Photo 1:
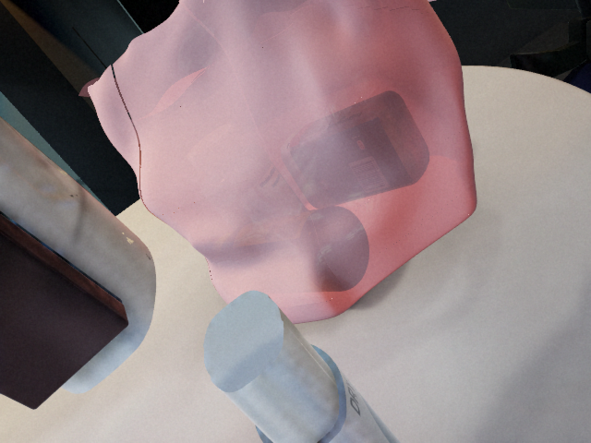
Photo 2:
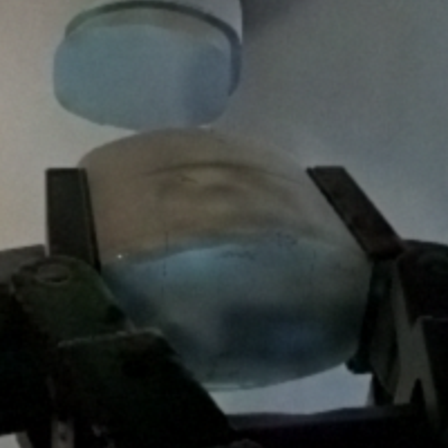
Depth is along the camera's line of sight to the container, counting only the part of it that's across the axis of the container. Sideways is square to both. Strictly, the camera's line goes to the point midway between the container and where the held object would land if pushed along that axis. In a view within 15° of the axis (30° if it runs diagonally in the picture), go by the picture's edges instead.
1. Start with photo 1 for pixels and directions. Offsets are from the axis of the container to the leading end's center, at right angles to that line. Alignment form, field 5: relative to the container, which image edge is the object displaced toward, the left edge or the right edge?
Left edge

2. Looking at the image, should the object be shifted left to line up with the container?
No

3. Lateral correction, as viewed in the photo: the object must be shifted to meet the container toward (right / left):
Right

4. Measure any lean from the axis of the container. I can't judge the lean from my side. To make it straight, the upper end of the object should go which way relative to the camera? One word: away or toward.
away

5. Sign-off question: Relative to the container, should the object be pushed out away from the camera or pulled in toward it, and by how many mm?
Out away from the camera, 10 mm

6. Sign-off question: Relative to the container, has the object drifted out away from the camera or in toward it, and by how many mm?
In toward the camera, 10 mm

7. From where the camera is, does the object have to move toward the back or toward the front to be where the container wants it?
back
